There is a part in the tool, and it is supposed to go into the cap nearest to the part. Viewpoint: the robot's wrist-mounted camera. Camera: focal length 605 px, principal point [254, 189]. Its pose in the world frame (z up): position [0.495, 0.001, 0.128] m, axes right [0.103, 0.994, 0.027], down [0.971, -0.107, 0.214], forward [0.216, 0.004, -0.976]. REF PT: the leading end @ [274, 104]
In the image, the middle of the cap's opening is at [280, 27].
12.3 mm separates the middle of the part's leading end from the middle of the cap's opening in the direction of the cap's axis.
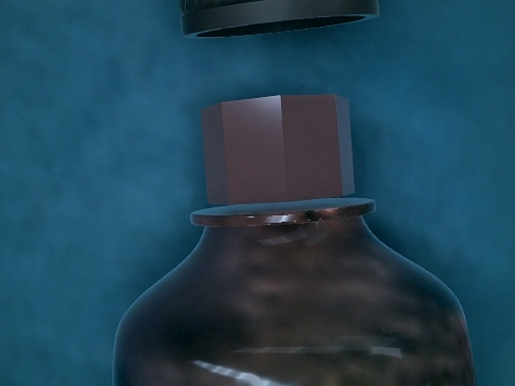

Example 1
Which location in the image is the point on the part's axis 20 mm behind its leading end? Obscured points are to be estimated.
[283, 220]
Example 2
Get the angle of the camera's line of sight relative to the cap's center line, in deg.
87
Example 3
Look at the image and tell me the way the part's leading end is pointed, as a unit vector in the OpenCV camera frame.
[-0.07, -1.00, -0.04]
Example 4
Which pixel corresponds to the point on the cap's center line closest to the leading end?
[287, 105]
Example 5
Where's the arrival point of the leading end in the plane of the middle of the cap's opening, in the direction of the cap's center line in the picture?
[267, 30]
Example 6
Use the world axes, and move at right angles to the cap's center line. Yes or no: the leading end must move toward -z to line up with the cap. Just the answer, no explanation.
no
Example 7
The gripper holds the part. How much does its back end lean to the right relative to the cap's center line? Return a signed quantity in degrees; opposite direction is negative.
-1
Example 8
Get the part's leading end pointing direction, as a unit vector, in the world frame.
[-0.98, 0.03, -0.18]
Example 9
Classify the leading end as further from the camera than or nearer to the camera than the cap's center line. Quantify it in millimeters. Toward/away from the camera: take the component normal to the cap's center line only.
Unclear from this view: somewhere between 1.0 mm nearer and 10.0 mm further. A closer look or another angle would help.
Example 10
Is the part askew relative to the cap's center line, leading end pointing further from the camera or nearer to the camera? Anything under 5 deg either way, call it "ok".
further
